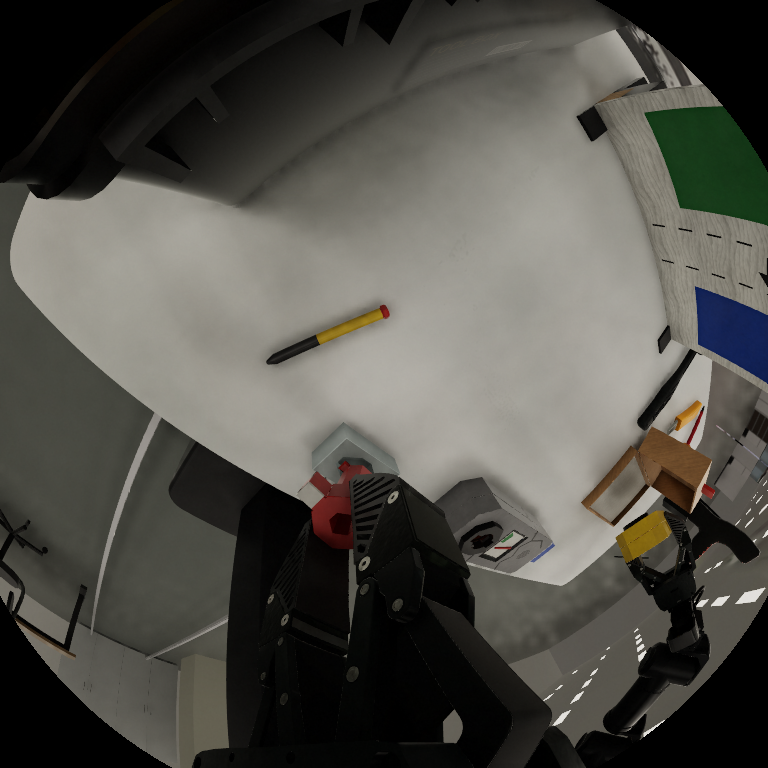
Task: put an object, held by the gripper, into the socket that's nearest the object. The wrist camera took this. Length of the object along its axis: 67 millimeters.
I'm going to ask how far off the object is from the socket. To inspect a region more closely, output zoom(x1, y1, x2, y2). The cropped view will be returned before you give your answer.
zoom(320, 410, 500, 590)
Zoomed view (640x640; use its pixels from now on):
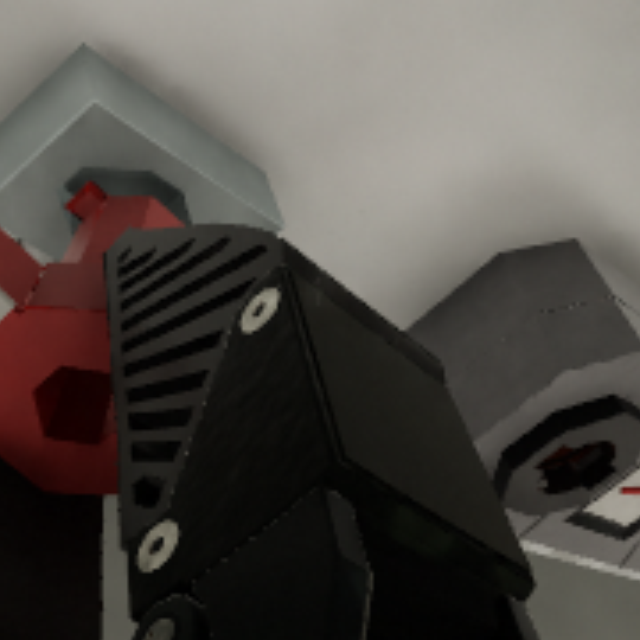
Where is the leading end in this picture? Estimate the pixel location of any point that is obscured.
(134, 239)
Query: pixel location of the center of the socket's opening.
(127, 215)
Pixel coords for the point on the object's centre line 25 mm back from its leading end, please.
(118, 289)
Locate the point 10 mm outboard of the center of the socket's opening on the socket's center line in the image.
(135, 249)
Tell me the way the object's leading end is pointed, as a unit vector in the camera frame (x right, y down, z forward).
[0.03, -0.05, 1.00]
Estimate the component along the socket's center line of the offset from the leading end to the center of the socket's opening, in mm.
10.9 mm
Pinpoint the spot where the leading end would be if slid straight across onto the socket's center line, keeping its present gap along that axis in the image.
(135, 252)
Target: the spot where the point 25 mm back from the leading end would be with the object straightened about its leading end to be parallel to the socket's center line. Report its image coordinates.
(156, 334)
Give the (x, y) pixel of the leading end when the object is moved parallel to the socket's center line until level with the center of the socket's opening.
(126, 203)
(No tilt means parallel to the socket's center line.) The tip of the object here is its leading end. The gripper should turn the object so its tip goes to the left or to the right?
So the tip goes to the left.
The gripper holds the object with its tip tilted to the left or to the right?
The tip is tilted to the right.
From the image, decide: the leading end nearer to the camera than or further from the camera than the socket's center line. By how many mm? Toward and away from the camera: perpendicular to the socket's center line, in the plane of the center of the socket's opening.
nearer, 3.5 mm
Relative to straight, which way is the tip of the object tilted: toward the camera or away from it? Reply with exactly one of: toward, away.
away
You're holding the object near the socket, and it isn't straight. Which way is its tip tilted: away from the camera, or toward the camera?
away
